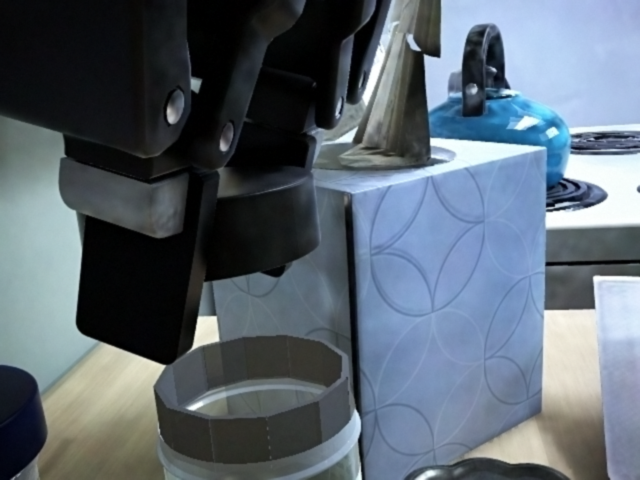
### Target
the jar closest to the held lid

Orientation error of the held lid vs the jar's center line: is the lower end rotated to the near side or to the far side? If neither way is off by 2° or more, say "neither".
neither
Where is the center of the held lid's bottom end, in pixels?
(205, 251)
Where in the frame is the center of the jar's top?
(253, 370)
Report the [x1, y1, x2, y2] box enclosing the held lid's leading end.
[85, 225, 321, 286]
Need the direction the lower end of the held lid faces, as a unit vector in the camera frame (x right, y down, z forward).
[0.09, 0.97, 0.23]
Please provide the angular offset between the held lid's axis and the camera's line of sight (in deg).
77°
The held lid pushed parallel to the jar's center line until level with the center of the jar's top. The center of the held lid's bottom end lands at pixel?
(220, 373)
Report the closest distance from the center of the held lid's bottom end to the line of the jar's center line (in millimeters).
7.6 mm
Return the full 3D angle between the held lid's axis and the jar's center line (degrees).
2°
